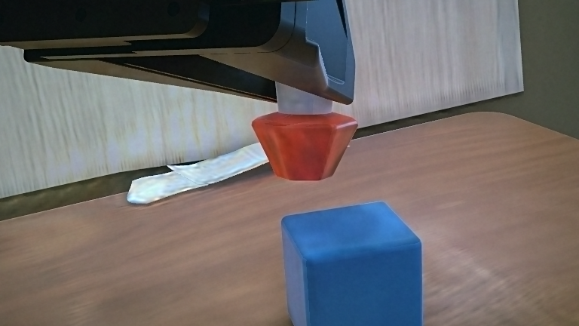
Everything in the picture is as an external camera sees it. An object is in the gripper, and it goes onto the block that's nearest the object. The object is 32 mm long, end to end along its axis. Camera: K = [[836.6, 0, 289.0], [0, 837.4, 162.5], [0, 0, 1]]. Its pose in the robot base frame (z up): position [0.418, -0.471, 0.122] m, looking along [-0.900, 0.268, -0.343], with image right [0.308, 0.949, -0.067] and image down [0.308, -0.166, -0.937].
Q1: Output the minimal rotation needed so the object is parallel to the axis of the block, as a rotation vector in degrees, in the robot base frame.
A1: [7, 10, 0]
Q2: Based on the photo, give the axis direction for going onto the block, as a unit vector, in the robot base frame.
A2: [0.00, 0.00, -1.00]
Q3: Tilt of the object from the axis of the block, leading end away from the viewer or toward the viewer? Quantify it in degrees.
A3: 12° toward
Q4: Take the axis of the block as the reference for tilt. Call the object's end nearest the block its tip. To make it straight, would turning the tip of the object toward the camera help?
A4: No
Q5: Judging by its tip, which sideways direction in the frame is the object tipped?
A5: Left
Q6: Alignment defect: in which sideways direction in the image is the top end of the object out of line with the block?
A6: Right
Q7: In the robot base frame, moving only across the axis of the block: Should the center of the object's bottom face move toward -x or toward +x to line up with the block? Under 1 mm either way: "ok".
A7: +x
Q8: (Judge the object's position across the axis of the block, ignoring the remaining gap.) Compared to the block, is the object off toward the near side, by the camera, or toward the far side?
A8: Toward the far side, 15 mm.
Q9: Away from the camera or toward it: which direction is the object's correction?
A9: Toward the camera.
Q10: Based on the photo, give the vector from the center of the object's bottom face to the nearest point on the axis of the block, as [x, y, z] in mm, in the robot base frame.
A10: [17.8, 5.4, 0.0]
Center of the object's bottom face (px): (304, 177)
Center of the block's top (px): (348, 226)
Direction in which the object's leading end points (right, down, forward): [0.00, 0.99, 0.15]
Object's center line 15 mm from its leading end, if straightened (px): (301, 124)
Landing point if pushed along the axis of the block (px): (306, 205)
